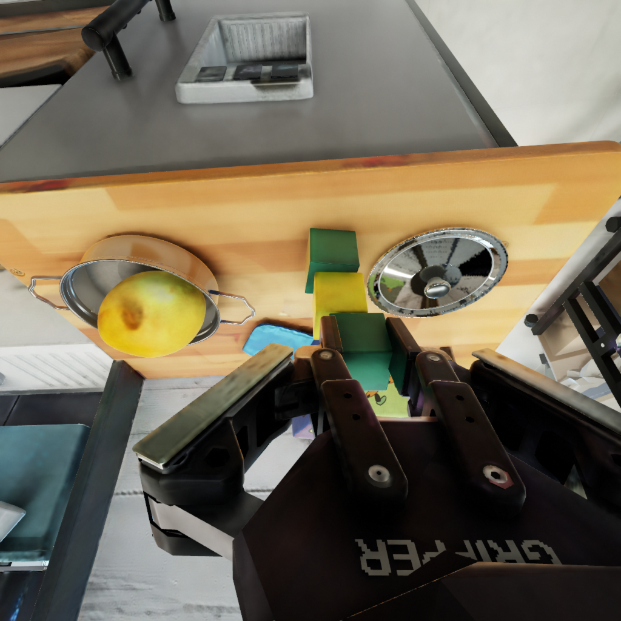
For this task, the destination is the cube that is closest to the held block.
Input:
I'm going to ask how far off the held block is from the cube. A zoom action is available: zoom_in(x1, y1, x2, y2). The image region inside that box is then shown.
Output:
zoom_in(300, 230, 470, 400)
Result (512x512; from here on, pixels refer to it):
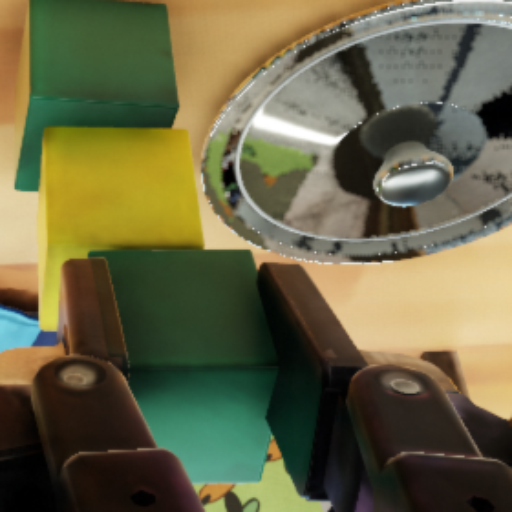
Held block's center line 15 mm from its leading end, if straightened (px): [169, 381]
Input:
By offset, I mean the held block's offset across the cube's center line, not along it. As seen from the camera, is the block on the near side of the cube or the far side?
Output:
near
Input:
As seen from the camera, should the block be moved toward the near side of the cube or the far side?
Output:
far
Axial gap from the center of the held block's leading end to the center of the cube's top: 6.3 mm
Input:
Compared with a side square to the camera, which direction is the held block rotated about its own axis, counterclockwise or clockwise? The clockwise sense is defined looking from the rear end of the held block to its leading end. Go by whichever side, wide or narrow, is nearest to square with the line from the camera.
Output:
Clockwise
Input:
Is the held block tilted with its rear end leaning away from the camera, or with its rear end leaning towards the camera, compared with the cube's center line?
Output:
Towards
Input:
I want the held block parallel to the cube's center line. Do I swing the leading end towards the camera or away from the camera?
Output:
Towards
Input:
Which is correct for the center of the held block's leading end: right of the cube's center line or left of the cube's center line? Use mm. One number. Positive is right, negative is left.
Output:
8.0
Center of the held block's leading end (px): [162, 308]
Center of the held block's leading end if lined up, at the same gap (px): [119, 320]
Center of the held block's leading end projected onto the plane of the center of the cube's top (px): [159, 280]
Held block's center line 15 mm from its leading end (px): [173, 367]
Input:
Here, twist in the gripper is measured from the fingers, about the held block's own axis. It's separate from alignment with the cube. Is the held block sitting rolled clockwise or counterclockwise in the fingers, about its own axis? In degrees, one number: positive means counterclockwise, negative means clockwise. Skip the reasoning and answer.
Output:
2
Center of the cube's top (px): [117, 292]
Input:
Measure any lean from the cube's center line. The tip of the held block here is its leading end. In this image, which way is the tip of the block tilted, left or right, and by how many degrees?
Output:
Left, 3 degrees
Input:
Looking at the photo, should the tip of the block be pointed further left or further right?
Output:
It should be pointed further right.
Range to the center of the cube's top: 19.3 cm
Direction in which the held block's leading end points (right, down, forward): [-0.03, -0.62, 0.78]
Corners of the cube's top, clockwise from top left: [49, 243], [208, 247], [177, 335], [38, 332]
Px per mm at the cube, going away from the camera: 2.8
